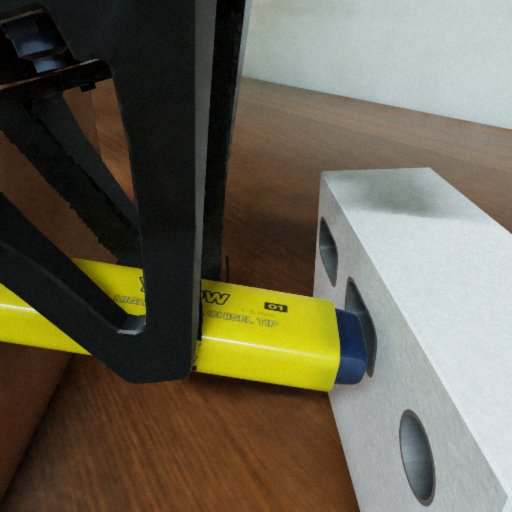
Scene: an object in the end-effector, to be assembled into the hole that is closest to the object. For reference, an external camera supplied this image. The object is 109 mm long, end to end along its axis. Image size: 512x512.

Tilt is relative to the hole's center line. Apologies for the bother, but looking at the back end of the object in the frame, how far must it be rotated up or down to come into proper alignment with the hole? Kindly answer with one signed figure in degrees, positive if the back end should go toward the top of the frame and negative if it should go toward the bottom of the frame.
-12°

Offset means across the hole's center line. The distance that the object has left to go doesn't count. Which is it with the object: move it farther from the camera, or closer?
Move it farther from the camera, 11.9 mm.

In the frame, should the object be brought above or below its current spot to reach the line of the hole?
Above

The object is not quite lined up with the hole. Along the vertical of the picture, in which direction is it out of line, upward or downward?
Downward
